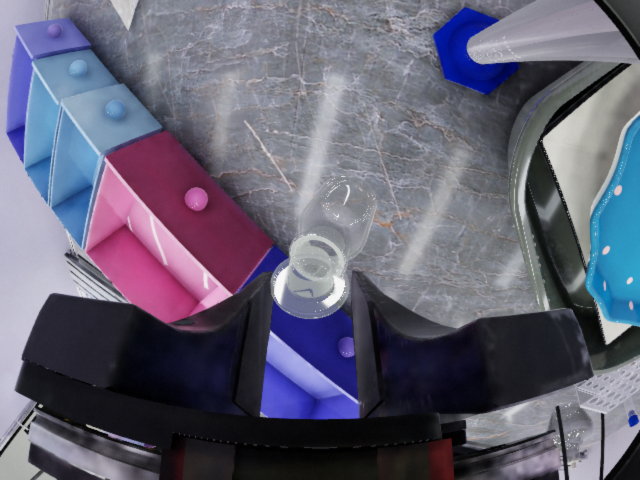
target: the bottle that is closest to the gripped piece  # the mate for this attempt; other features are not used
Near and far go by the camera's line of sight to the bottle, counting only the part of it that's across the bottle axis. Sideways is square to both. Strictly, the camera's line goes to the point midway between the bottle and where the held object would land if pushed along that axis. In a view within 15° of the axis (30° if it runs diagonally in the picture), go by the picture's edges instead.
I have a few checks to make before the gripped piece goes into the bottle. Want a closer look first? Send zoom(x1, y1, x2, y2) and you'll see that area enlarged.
zoom(260, 210, 360, 310)
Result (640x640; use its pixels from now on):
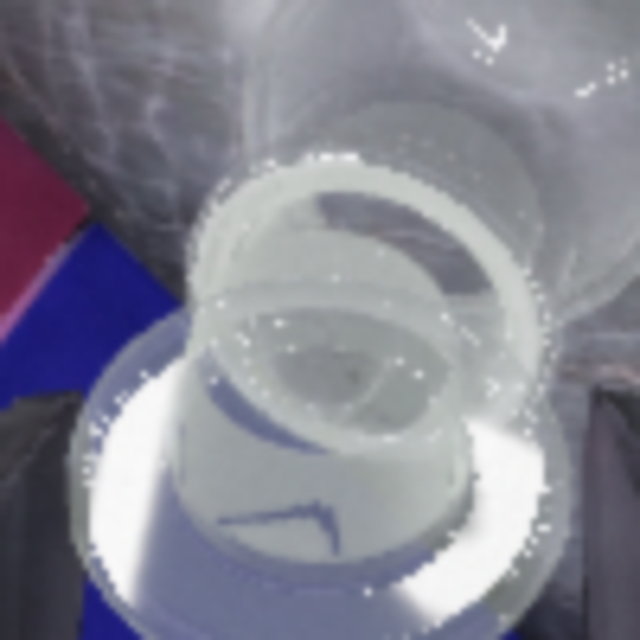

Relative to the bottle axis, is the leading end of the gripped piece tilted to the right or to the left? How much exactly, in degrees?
left, 14°

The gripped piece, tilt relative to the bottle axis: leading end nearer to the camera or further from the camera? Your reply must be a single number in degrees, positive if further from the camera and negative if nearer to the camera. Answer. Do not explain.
12

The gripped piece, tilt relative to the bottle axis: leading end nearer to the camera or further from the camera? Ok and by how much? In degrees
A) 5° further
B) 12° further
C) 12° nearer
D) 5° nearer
B

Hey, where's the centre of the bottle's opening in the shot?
(364, 318)

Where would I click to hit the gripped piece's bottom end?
(323, 345)

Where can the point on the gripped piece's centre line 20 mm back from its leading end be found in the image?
(319, 486)

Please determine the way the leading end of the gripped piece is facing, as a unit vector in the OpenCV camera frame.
[-0.01, -0.46, 0.89]

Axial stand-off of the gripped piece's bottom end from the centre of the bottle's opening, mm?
5.6 mm

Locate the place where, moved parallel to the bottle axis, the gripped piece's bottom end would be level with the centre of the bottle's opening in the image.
(344, 308)
